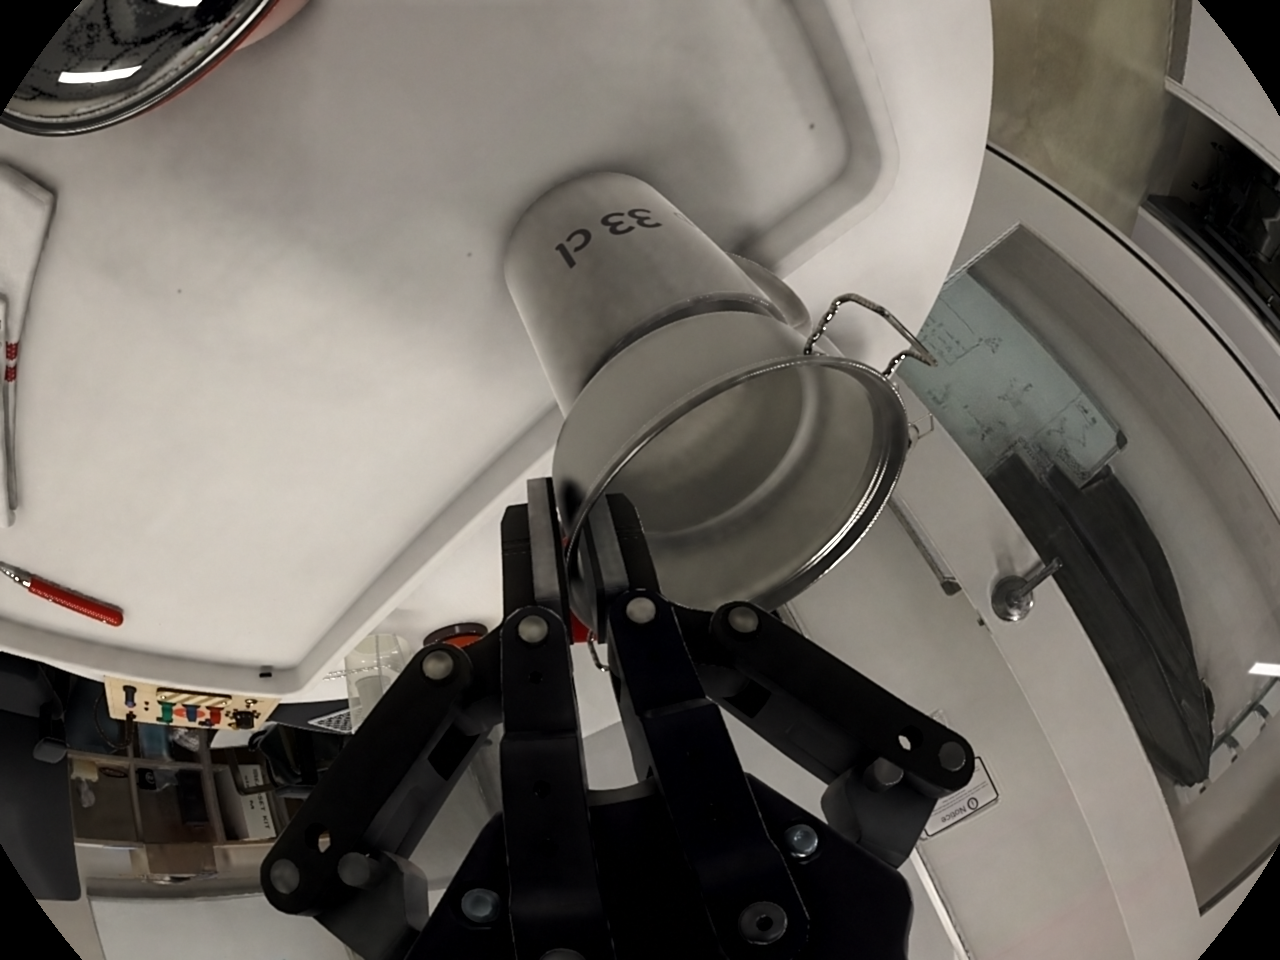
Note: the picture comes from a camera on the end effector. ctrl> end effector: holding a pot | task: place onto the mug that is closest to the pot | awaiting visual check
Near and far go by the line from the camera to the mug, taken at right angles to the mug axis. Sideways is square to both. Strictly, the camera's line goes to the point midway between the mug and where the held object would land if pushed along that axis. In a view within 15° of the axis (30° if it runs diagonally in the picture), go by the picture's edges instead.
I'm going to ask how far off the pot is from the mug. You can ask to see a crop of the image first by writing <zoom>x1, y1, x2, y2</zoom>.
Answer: <zoom>410, 210, 850, 650</zoom>
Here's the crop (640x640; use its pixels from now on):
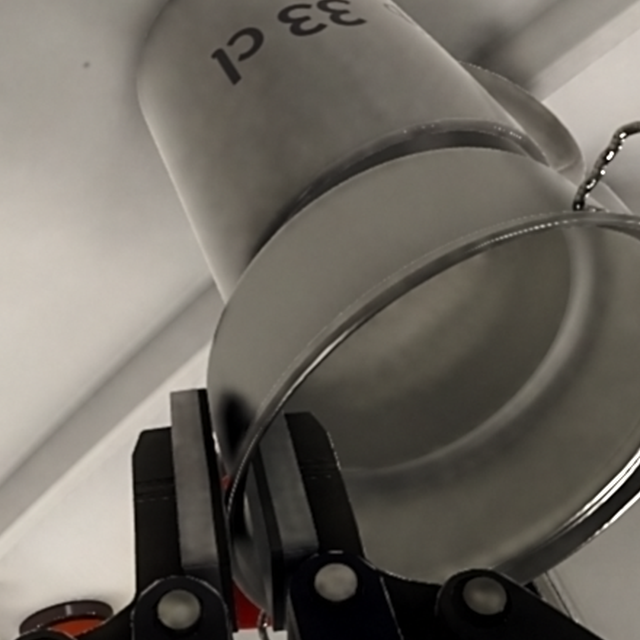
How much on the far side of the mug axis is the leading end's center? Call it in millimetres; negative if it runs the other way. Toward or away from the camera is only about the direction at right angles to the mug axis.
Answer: -5.2
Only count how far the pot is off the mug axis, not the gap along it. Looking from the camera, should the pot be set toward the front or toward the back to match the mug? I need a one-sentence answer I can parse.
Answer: It should be set toward the back.
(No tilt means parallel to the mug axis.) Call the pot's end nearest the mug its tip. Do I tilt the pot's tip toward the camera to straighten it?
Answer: Yes.
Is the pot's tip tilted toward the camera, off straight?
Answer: No.
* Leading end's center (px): (413, 338)
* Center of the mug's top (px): (407, 270)
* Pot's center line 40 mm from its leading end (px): (510, 477)
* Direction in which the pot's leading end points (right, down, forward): [-0.35, -0.65, 0.68]
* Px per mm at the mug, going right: 4.4
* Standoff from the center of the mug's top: 19.2 mm
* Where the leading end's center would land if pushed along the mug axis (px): (374, 274)
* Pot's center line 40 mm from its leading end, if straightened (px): (509, 499)
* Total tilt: 12°
